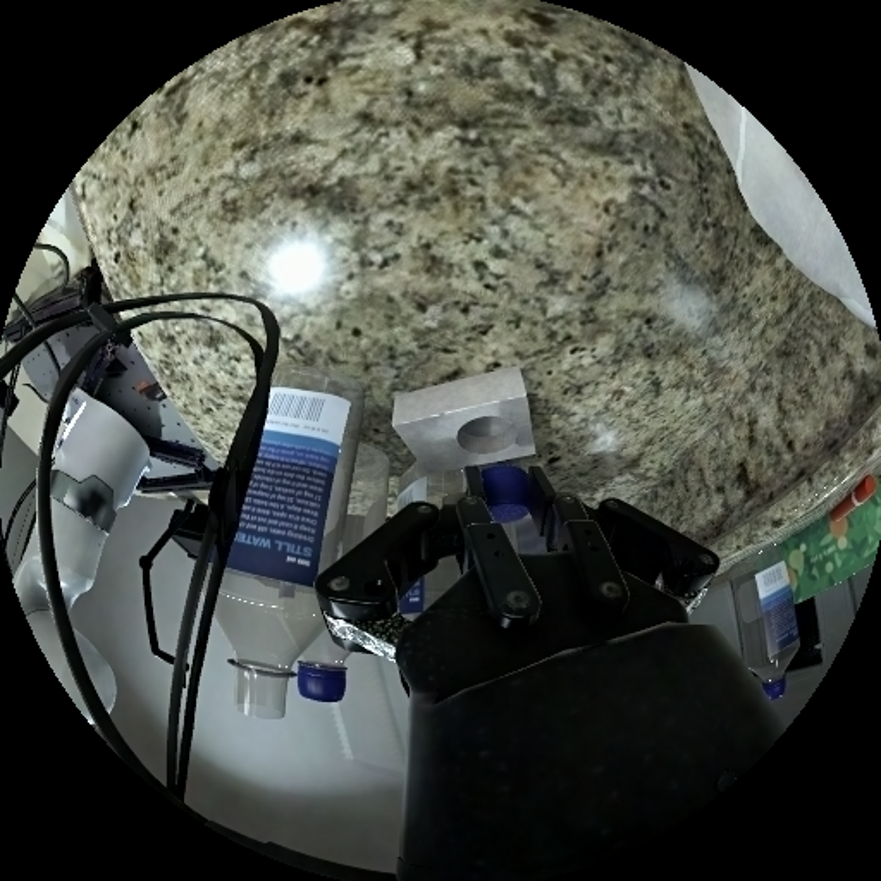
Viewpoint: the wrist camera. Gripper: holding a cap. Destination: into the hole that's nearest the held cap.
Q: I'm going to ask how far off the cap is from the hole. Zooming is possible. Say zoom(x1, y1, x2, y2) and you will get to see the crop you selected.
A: zoom(400, 390, 580, 570)
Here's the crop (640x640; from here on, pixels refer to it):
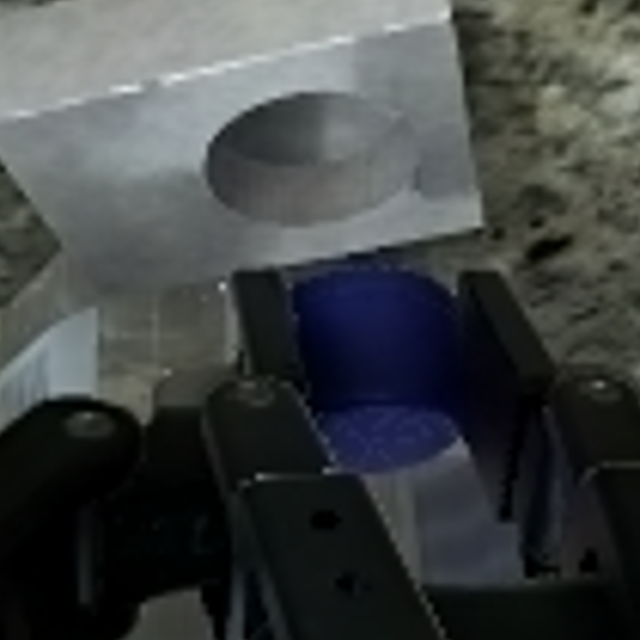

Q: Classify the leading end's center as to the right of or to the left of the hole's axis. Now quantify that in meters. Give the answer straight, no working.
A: 0.0050 m right

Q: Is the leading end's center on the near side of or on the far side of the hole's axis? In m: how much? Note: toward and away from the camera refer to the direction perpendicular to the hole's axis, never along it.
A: 0.0038 m to the far side

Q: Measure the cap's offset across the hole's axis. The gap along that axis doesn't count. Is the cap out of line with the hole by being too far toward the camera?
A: No
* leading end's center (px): [360, 313]
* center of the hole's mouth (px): [312, 163]
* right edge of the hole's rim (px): [420, 149]
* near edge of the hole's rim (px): [301, 92]
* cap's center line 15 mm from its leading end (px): [368, 400]
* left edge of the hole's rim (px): [204, 177]
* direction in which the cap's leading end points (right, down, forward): [0.03, -0.80, 0.61]
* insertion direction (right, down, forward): [0.00, -0.80, 0.60]
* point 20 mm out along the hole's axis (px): [323, 266]
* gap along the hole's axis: 0.0270 m
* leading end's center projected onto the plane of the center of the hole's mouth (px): [343, 173]
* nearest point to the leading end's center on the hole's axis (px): [327, 304]
